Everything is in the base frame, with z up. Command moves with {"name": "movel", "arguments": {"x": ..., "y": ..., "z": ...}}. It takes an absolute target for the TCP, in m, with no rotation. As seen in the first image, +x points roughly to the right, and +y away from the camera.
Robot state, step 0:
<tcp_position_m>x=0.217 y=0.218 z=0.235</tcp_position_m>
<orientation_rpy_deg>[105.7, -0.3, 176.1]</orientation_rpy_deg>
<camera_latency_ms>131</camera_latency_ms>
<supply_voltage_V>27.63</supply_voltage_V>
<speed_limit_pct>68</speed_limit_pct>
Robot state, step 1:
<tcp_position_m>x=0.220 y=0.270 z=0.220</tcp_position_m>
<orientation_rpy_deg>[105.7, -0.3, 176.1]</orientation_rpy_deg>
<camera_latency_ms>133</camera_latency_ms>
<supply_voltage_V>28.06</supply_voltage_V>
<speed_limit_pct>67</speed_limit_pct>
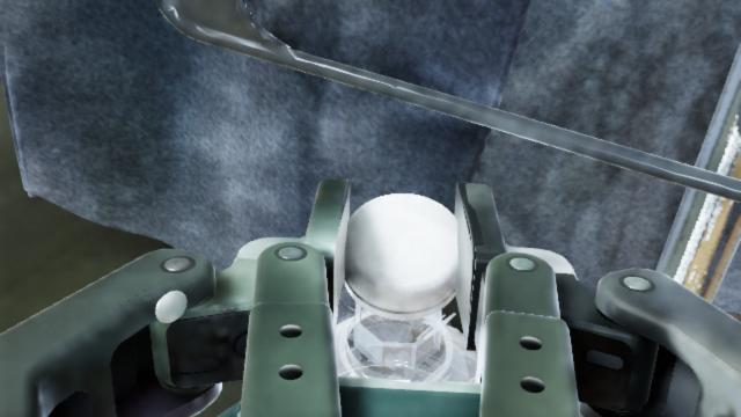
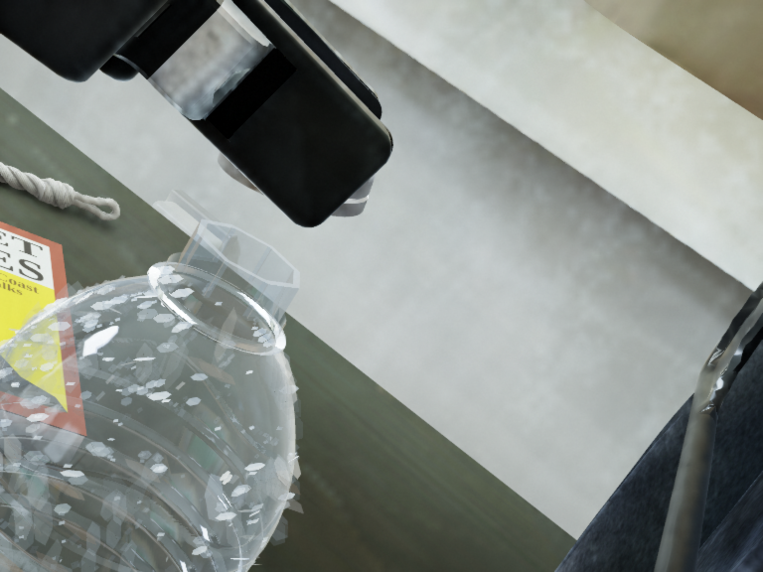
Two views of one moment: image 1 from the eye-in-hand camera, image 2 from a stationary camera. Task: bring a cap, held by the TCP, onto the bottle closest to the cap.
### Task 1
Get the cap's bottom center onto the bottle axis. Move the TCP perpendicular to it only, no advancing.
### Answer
{"name": "movel", "arguments": {"x": 0.220, "y": 0.270, "z": 0.220}}
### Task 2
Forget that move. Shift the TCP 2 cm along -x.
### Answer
{"name": "movel", "arguments": {"x": 0.200, "y": 0.270, "z": 0.220}}
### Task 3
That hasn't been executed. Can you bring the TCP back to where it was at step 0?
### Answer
{"name": "movel", "arguments": {"x": 0.217, "y": 0.218, "z": 0.235}}
